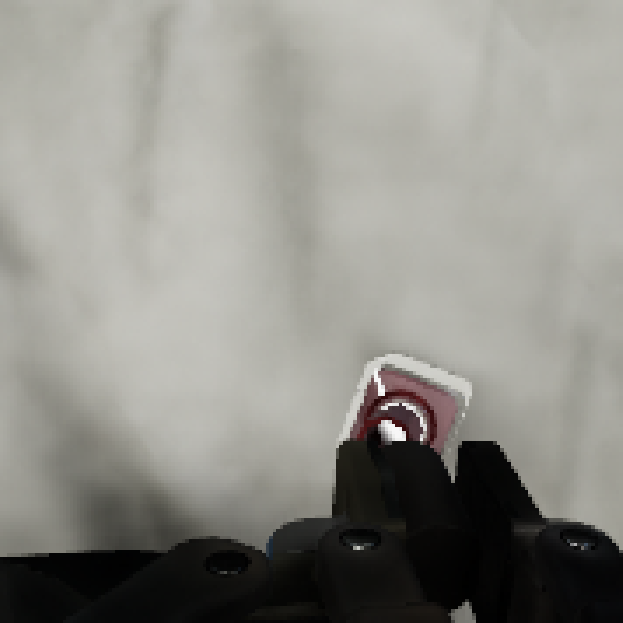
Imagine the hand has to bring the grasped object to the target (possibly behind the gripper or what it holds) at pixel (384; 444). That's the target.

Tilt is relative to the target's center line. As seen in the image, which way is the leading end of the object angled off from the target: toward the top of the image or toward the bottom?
top

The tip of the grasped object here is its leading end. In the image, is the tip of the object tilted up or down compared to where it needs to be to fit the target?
up

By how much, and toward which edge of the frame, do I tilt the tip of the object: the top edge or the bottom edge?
15.2° toward the bottom edge

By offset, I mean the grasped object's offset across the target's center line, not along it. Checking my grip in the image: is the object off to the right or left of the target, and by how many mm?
Right, 7 mm

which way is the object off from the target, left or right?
right

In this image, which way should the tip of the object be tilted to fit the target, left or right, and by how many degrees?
Right, 14.7 degrees

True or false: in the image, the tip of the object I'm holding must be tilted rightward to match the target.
True

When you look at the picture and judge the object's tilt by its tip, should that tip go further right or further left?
The tip should go further right.

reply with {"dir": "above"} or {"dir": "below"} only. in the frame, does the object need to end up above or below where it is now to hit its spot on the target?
{"dir": "above"}

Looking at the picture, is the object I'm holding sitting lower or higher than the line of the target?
lower
